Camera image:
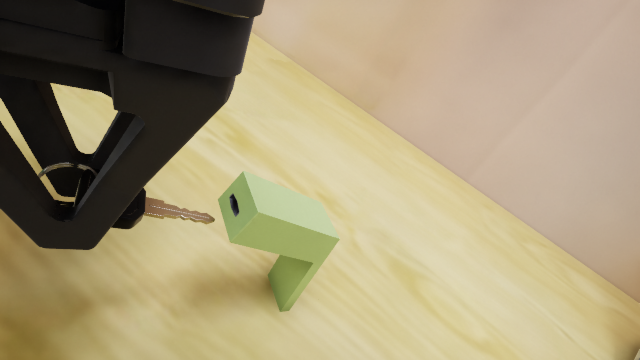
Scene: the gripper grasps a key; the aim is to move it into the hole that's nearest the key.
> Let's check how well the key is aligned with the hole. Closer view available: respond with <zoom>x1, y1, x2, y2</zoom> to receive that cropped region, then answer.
<zoom>120, 130, 280, 290</zoom>
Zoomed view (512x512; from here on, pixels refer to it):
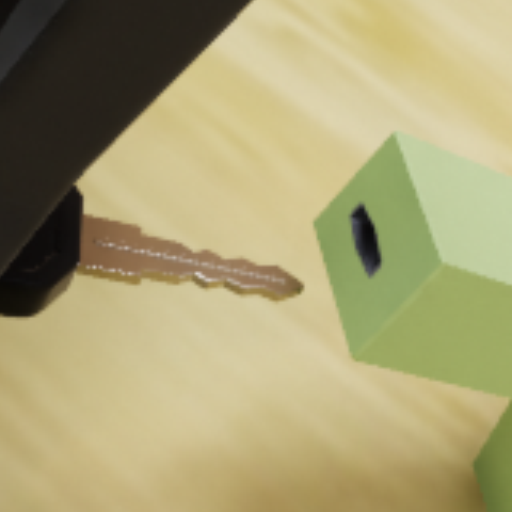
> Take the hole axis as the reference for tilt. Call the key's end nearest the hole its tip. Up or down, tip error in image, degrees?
Up 4.2°
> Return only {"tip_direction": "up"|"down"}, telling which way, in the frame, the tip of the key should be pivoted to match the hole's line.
{"tip_direction": "down"}
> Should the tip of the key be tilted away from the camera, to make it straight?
Yes
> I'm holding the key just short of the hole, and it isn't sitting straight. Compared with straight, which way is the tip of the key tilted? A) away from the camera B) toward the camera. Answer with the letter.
B
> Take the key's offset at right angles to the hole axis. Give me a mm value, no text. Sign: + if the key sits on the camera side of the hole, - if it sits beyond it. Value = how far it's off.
-5
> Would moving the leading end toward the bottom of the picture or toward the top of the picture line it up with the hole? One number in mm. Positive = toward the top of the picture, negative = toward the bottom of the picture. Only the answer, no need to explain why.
7
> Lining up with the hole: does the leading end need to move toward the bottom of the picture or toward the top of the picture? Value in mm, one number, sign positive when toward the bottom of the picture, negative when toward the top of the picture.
-7
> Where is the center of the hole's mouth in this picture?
(365, 239)
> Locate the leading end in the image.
(301, 288)
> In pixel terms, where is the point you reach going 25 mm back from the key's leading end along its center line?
(71, 241)
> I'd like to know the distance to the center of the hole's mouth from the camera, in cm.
14.7 cm
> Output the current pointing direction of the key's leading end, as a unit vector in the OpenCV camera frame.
[0.81, 0.25, 0.54]
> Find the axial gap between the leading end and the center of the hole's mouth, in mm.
3 mm
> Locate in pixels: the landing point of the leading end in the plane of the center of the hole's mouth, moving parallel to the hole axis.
(321, 294)
